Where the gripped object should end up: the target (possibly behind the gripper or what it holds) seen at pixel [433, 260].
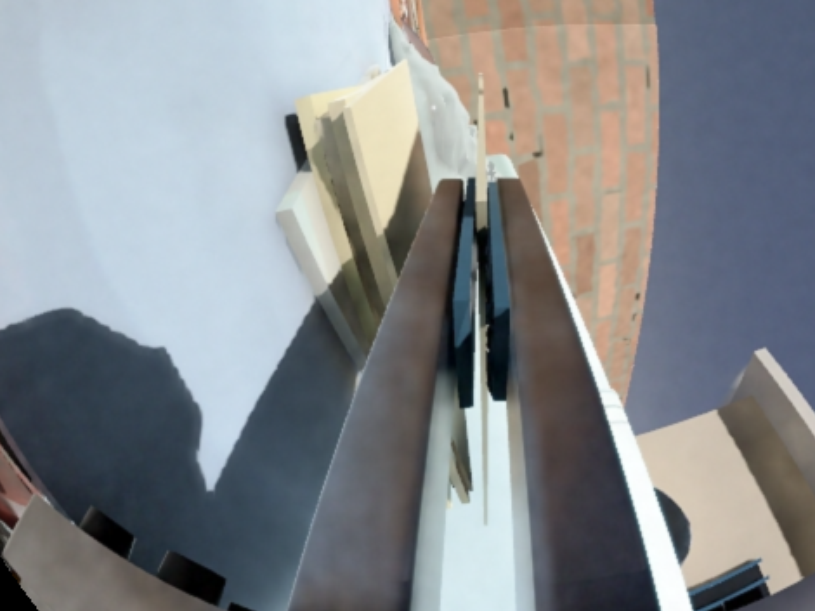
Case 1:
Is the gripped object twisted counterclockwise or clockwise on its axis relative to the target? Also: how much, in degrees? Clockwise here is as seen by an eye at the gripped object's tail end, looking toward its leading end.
Counterclockwise, 1°
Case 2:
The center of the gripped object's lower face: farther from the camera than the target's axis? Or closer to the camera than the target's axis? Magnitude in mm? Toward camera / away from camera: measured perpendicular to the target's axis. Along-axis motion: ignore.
Can't tell exactly from this view: somewhere between 22 mm closer and 9 mm farther. I'd look again from closer, or from another side.
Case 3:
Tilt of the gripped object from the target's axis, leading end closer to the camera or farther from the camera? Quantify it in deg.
Farther, 1°
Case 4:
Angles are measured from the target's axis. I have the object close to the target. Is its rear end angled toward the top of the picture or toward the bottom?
Bottom
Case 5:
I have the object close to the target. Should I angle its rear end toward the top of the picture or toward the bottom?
Top
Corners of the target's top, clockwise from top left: (350, 105), (406, 58), (455, 300), (473, 491)
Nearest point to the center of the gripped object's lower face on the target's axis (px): (474, 253)
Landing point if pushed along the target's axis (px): (439, 305)
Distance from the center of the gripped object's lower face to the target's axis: 24 mm
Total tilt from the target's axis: 9°
